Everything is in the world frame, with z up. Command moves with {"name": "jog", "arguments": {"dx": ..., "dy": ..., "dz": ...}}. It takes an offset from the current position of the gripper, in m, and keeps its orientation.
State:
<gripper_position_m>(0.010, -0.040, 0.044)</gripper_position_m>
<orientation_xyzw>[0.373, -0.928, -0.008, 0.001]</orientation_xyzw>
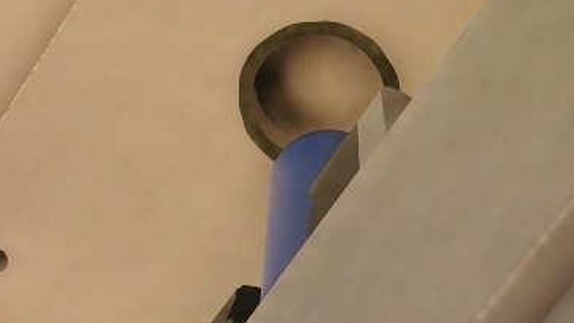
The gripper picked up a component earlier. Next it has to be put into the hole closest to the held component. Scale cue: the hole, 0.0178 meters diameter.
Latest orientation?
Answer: [0.373, -0.928, -0.008, 0.001]

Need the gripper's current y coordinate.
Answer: -0.040
